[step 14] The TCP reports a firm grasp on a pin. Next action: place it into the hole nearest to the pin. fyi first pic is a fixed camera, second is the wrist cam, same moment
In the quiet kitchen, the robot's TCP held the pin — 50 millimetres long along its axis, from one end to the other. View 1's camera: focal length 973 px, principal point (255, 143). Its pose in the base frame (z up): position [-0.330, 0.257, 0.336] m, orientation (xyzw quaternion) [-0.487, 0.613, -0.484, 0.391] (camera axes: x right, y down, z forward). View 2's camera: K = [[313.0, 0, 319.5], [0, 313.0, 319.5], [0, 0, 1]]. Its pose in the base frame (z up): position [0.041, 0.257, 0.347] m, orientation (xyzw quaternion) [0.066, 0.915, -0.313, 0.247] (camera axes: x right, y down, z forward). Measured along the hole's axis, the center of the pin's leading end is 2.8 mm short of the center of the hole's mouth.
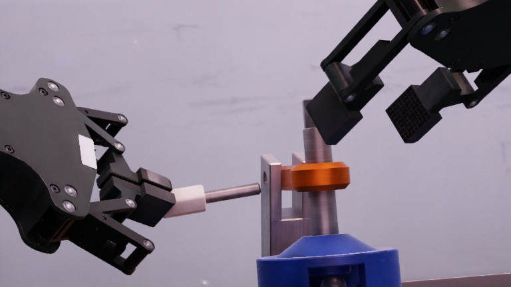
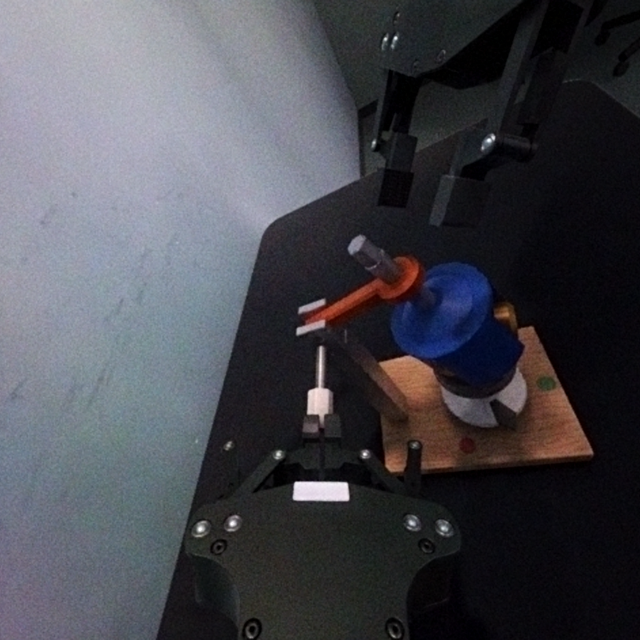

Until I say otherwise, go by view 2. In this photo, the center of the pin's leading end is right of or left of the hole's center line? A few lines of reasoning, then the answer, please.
Leading end at (321, 347), hole at (318, 339)
Gap along the axis ≈ 2.8 mm
Pushed straight in, it lands at (322, 343)
Its miss has a component of 3.9 px right
Scale that way ≈ 1.61 px/mm
Offset = 3.9 / 1.61 = 2.4 mm
So: right
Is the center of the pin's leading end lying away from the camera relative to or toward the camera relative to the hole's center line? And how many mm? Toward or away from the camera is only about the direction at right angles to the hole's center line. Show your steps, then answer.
View 2: leading end at (321, 347), hole at (318, 339)
View 1: leading end at (260, 188), hole at (265, 178)
Let g be the gap along the axis, d the offset away from view 2's camera, and s the offset to the right in view 2
s ≈ 2.4 mm
In view 2 it looks 4.6 mm out along the axis: 0.83 g + 0.55 d = 4.6
In view 1 it looks 4.6 mm across the axis (down is positive): 0.69 d + 0.72 s = 4.6
Solving: g = 2.8 mm, d = 4.2 mm
So: away, 4.2 mm
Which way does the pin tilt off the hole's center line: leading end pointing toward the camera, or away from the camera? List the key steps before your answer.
If it were straight, the pin would be seen about 58° from end-on
It's seen about 66° from end-on
Its back end leans 66 - 58 = 8° away from the camera, so its leading end points toward the camera
So: toward
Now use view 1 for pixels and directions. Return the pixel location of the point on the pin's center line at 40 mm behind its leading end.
(180, 201)
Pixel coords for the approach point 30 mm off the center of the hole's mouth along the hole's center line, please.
(205, 182)
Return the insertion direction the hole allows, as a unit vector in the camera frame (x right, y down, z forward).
[0.98, -0.06, 0.21]
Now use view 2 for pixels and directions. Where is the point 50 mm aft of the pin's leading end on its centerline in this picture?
(319, 431)
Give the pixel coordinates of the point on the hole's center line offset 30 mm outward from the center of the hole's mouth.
(316, 384)
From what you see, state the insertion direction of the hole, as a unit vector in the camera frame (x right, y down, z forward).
[0.03, -0.80, 0.60]
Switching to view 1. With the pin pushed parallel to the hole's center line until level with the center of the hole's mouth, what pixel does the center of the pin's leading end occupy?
(265, 187)
